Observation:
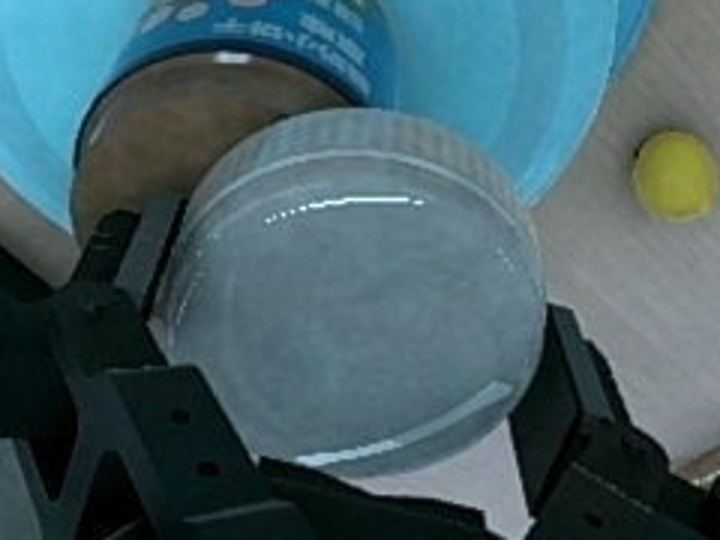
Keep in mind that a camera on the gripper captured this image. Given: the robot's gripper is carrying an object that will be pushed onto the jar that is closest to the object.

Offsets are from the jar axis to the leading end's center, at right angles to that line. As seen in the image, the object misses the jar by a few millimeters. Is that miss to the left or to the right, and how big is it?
To the right, 28 mm
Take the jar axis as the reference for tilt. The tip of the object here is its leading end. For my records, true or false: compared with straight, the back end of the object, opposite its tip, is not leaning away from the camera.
True
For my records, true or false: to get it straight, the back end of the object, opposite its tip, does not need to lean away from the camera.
False
